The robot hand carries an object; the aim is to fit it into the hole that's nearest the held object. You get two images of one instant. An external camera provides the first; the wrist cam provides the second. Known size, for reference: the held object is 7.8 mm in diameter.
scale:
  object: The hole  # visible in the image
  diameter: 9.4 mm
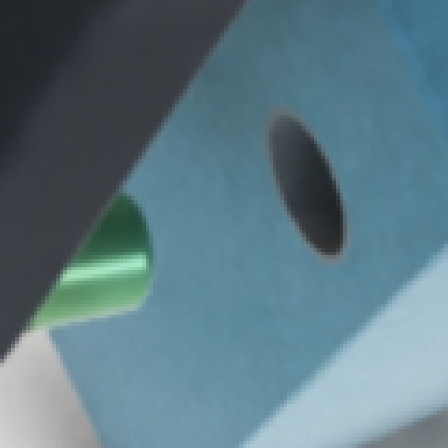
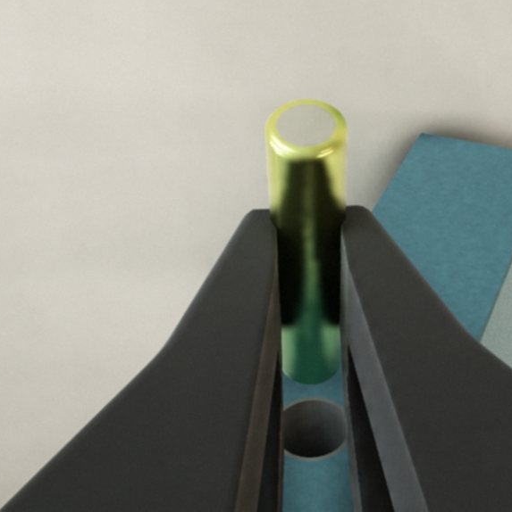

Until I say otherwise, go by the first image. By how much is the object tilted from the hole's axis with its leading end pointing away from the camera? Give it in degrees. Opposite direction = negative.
11
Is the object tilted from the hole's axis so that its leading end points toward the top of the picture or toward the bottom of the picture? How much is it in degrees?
Down, 10°
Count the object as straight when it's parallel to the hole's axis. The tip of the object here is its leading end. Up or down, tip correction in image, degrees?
Up 10°
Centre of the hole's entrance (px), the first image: [306, 186]
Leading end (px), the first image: [137, 245]
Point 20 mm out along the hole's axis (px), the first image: [20, 302]
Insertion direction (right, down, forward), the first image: [0.88, -0.40, 0.27]
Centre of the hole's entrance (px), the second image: [311, 428]
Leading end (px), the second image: [311, 361]
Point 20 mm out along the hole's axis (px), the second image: [304, 307]
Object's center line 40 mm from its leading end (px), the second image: [306, 135]
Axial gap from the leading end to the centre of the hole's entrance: 12 mm
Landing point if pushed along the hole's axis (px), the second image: [315, 430]
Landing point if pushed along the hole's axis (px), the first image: [303, 177]
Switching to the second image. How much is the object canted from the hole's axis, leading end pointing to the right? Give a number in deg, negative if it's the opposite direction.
-1
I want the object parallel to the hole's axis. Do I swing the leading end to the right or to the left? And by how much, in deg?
Right, 1°
